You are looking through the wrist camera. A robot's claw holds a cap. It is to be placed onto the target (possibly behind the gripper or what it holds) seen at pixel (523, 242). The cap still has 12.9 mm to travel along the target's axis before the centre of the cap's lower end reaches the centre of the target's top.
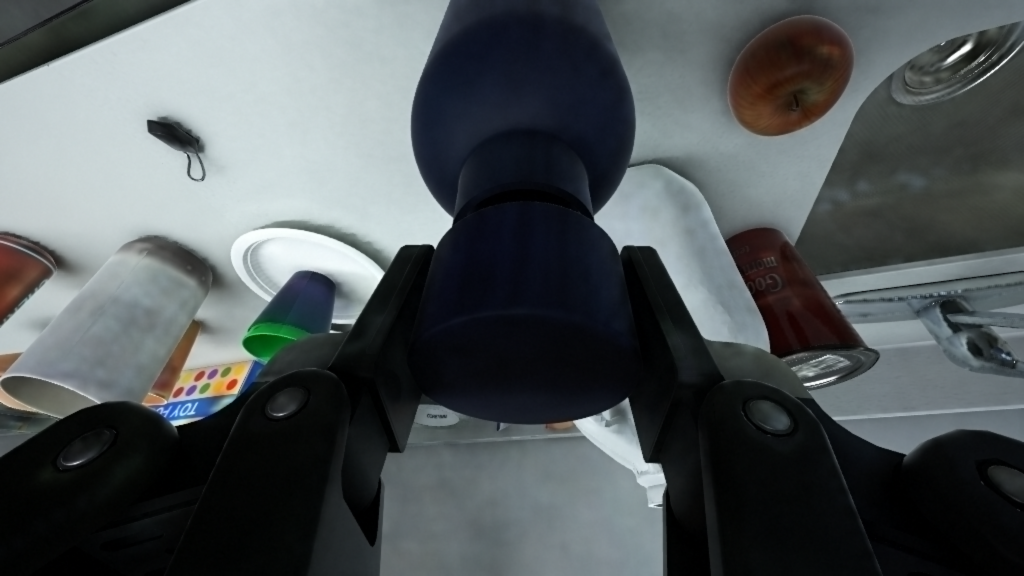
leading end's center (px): x=525, y=277
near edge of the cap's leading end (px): x=525, y=198
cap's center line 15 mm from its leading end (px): x=524, y=331
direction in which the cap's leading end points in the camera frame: [0.04, -0.75, 0.66]
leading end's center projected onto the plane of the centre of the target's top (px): x=525, y=237
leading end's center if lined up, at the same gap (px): x=523, y=281
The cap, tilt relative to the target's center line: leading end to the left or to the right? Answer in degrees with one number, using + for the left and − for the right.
-1
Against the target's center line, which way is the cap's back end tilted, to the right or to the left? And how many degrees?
1° left
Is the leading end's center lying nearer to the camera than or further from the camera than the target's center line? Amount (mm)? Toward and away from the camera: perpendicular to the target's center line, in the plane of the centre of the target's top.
1.7 mm nearer
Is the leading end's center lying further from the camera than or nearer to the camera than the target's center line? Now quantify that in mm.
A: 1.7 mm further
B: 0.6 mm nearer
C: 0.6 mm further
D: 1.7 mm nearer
D
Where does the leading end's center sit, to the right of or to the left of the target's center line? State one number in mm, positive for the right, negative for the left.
0.4
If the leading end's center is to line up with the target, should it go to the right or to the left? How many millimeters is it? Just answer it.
0.4 mm left
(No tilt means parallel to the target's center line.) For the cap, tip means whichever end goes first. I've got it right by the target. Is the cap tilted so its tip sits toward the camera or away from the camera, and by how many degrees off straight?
Tip away from the camera, 4°
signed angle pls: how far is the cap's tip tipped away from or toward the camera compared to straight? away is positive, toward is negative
+4°
